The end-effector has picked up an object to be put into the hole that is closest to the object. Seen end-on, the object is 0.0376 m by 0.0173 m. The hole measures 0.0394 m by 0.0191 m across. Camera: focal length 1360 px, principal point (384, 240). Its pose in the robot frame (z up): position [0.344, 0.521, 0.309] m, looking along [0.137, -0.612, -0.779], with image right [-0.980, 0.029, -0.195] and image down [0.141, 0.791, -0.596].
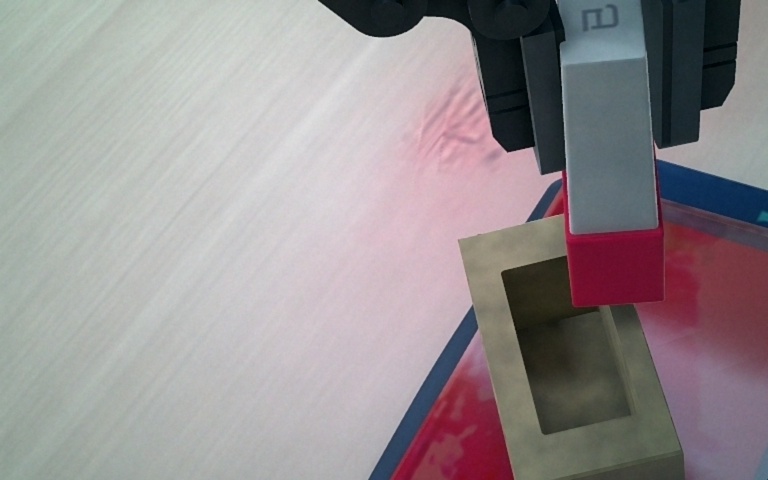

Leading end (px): (612, 226)
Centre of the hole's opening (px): (567, 338)
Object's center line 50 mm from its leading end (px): (601, 47)
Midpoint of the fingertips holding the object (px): (604, 95)
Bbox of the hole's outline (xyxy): [500, 249, 642, 435]
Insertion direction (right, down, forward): [0.19, 0.60, 0.78]
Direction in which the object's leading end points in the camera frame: [0.17, 0.60, 0.78]
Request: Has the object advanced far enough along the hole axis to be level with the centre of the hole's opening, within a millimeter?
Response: No
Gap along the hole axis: 10 mm
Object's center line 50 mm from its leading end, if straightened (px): (593, 48)
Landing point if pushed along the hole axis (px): (615, 256)
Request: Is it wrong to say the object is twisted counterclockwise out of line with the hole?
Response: Yes
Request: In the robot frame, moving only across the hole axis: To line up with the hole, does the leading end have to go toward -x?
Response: No
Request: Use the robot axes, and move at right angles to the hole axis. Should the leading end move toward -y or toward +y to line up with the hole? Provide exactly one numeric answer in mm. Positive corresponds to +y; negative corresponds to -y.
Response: +18
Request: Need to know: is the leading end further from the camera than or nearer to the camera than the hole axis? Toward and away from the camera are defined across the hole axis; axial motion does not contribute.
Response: Further
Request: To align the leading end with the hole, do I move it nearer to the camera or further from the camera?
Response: Nearer
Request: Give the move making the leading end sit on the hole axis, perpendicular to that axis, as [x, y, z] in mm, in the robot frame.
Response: [11.7, 18.1, 0.0]
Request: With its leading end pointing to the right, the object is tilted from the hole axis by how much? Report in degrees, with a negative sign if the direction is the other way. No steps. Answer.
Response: -1
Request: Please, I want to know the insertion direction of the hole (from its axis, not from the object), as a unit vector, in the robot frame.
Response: [0.00, 0.00, -1.00]
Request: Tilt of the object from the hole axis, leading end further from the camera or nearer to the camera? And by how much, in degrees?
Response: 0°
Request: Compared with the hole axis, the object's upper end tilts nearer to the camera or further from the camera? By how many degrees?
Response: 0°
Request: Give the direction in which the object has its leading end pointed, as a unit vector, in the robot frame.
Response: [0.03, 0.00, -1.00]
